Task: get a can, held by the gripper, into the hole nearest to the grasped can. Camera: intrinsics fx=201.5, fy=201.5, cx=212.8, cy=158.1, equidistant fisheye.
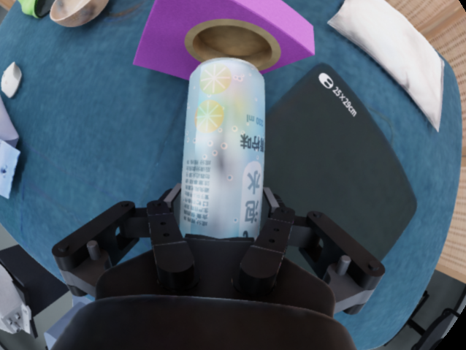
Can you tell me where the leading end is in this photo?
(227, 73)
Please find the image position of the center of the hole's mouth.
(231, 50)
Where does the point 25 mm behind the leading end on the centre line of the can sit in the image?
(225, 104)
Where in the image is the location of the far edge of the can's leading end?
(225, 86)
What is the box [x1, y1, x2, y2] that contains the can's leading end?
[195, 56, 259, 86]
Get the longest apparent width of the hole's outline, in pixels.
80
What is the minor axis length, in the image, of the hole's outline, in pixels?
43
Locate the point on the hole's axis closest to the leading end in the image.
(228, 71)
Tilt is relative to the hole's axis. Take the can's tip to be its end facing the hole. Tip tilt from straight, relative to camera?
2° away from the camera.
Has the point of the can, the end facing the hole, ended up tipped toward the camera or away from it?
Away from it
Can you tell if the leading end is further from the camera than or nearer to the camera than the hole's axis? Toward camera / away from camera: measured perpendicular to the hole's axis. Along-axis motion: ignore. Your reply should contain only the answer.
further
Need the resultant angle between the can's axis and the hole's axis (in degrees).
6
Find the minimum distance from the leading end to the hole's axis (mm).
4.6
